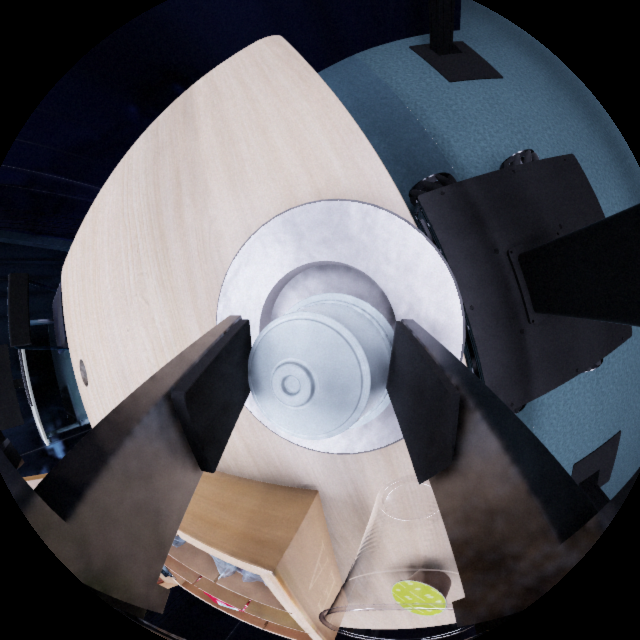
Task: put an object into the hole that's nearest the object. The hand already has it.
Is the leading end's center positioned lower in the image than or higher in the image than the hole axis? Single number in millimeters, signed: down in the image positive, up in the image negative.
10.5

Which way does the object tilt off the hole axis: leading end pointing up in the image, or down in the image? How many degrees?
down, 5.2°

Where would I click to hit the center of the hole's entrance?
[322, 334]

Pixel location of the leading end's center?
[330, 363]

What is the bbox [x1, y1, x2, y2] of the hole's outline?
[259, 260, 397, 403]

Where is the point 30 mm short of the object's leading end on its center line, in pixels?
[300, 380]

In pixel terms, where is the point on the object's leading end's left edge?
[269, 357]

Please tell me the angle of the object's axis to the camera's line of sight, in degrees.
18.6°

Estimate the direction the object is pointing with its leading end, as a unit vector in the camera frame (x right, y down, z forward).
[0.32, 0.01, 0.95]

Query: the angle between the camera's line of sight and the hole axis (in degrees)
19.3°

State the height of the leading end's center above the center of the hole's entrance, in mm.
4.8 mm

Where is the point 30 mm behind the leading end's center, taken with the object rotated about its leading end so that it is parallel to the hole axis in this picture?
[301, 390]

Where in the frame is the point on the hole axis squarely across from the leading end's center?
[318, 336]

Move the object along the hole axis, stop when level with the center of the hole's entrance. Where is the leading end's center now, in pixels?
[333, 360]
